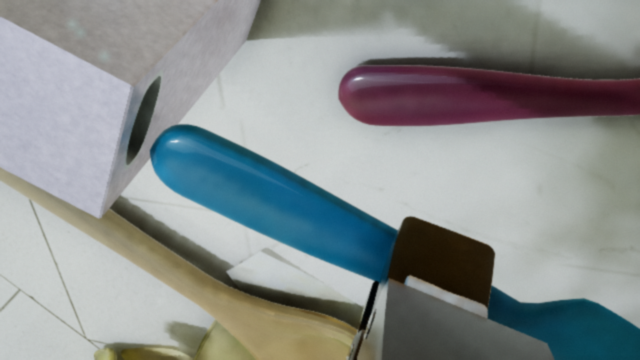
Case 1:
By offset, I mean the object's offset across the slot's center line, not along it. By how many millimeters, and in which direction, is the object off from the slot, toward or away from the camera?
7.2 mm away from the camera
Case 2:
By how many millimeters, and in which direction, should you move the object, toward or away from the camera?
7.2 mm toward the camera
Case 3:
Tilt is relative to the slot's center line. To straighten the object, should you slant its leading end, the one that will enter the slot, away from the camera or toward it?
toward
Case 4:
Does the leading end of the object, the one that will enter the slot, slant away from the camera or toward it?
away
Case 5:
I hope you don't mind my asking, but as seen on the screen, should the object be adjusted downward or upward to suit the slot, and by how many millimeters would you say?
Upward, 3.6 mm
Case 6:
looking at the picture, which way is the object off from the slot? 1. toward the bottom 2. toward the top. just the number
1
